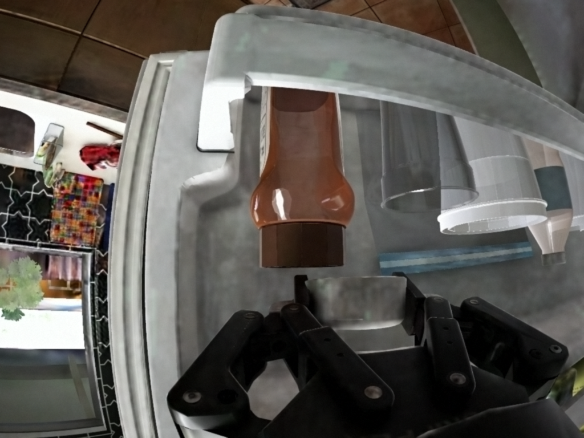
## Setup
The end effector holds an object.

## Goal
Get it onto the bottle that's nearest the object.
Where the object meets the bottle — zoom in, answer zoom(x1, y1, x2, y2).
zoom(150, 88, 500, 438)
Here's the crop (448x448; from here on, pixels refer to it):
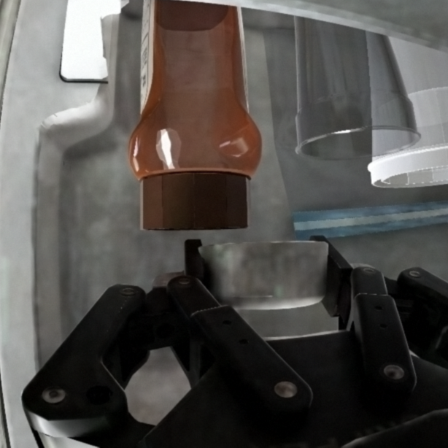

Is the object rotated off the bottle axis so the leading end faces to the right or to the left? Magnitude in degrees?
1° right

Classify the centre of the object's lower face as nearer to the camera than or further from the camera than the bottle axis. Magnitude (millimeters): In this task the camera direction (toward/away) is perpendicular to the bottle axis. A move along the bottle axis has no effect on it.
Unclear from this view: probably between 15.0 mm nearer and 5.0 mm further. A closer look or another angle would help.

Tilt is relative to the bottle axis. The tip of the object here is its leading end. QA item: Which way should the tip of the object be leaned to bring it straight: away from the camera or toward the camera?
The tip should be leaned 6° toward the camera.

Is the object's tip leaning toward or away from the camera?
It's leaning away from the camera.

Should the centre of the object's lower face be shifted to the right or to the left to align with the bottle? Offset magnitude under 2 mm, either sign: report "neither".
Left

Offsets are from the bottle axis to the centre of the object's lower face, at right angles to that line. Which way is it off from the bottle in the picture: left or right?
Right

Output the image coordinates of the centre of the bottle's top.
x=195, y=229

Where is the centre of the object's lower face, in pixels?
x=263, y=246

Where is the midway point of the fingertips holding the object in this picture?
x=254, y=253

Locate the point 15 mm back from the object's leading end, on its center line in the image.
x=263, y=282

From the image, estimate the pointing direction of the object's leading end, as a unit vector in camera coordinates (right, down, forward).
[0.01, -0.96, 0.27]

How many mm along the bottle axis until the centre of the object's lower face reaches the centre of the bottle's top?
7.8 mm

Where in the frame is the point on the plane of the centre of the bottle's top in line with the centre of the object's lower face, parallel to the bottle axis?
x=262, y=227
